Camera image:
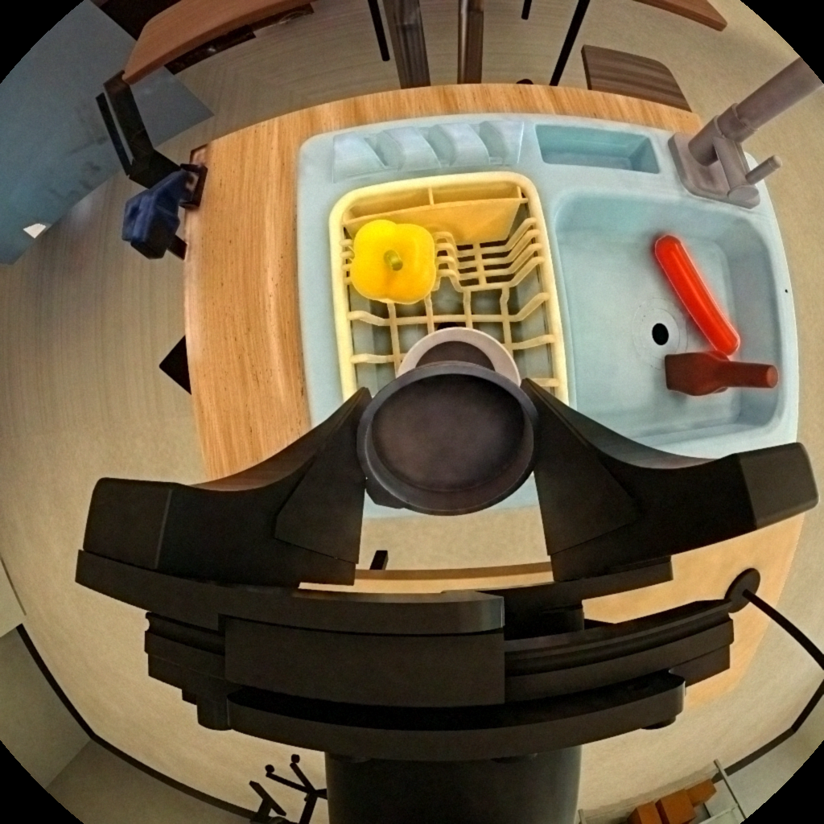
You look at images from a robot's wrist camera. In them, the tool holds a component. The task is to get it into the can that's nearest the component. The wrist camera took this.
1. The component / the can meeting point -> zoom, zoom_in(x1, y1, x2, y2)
zoom_in(270, 320, 560, 610)
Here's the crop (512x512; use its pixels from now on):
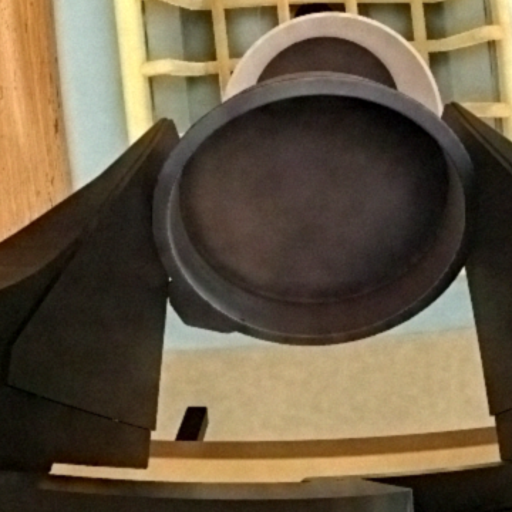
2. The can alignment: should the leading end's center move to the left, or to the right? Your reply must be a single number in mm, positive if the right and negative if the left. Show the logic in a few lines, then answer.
Leading end at (315, 199), can at (332, 124)
Gap along the axis ≈ 41.7 mm
Pushed straight in, it lands at (313, 172)
Its miss has a component of 19.0 px to the left
Scale that way ≈ 3.62 px/mm
Offset = 19.0 / 3.62 = 5.2 mm
Answer: 5.2
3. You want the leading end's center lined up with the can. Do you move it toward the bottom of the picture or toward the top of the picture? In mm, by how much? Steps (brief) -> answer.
Leading end at (315, 199), can at (332, 124)
Gap along the axis ≈ 41.7 mm
Pushed straight in, it lands at (313, 172)
Its miss has a component of 48.4 px toward the bottom of the picture
Scale that way ≈ 3.61 px/mm
Offset = 48.4 / 3.61 = 13.4 mm
Answer: 13.4 mm up
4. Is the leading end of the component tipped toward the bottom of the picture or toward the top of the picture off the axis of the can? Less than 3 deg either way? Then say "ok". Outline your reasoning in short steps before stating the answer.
Leading end at (315, 199)
10 mm back along its center line: (317, 227)
If it were straight, that would be at (315, 208)
The difference has a component of 20.0 px toward the bottom of the picture
At about 4.92 px/mm, that's 20.0 / 4.92 = 4.1 mm
Its tail end leans asin(4.1 / 10) = 24° that way, so its leading end points toward the top of the picture
Answer: Up
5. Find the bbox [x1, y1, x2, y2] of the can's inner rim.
[225, 16, 438, 230]
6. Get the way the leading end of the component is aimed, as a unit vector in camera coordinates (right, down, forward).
[0.04, -0.51, 0.86]
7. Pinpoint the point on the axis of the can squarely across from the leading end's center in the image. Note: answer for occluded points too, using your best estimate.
(340, 136)
